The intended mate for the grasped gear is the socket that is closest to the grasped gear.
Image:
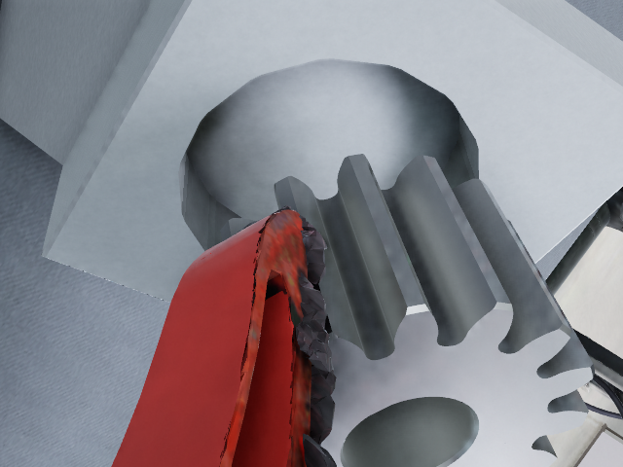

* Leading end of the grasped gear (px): (357, 285)
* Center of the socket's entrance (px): (330, 193)
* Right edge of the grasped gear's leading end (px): (512, 250)
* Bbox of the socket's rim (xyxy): [179, 61, 478, 296]
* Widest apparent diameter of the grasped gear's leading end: 326 px
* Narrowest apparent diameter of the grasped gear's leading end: 226 px
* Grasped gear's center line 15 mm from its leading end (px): (386, 372)
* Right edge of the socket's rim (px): (480, 172)
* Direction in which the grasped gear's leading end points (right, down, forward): [-0.20, -0.68, 0.71]
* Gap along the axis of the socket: 20 mm
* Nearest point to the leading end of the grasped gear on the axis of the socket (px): (342, 291)
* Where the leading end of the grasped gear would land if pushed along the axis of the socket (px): (343, 187)
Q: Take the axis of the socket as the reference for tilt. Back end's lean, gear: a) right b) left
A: a
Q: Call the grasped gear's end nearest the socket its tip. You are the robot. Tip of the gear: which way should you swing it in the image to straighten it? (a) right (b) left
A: a
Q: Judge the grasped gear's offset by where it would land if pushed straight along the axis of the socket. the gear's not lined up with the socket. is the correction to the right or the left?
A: to the left
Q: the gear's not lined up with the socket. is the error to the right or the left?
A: to the right
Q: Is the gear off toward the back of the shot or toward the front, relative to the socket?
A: Toward the front
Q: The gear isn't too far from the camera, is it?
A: No, it isn't.
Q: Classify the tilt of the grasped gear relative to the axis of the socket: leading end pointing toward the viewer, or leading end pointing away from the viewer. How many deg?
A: 1.1° away
